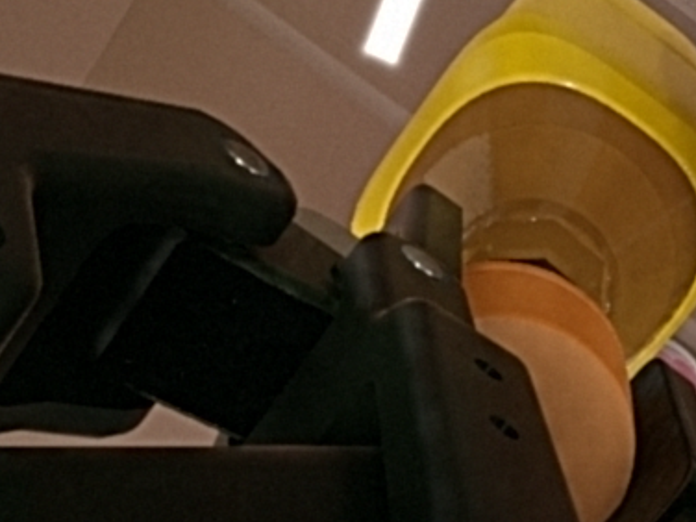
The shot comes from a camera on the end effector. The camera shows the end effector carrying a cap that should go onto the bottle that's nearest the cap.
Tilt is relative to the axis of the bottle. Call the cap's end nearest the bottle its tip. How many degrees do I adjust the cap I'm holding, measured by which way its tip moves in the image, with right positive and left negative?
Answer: 4°
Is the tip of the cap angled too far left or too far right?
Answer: Too far left
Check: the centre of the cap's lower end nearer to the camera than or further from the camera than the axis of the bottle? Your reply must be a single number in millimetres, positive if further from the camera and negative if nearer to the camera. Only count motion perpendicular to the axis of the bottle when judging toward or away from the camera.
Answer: -3.6
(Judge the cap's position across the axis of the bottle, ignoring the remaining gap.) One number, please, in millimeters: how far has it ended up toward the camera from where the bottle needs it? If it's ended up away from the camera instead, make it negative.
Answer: +3.6 mm
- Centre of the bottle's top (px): (518, 330)
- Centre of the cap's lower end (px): (498, 381)
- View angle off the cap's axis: 21 degrees
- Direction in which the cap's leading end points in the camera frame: [0.04, -0.31, 0.95]
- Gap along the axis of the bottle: 30.5 mm
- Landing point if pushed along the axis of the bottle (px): (518, 305)
